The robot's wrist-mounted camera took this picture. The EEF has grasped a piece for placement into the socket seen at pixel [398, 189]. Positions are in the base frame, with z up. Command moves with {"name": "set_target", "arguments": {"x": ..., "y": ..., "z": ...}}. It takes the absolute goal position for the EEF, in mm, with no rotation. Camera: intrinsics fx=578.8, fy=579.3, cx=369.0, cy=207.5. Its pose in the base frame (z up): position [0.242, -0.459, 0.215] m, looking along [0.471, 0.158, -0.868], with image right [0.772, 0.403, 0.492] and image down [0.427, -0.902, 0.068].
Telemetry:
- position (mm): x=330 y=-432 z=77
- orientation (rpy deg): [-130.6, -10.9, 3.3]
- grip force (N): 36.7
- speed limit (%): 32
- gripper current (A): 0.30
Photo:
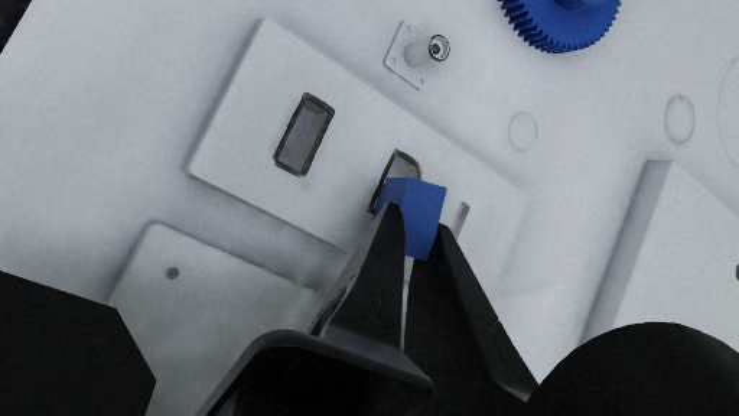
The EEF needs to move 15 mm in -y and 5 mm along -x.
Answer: {"name": "set_target", "arguments": {"x": 325, "y": -447, "z": 77}}
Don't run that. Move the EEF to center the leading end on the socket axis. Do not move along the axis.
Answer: {"name": "set_target", "arguments": {"x": 332, "y": -422, "z": 77}}
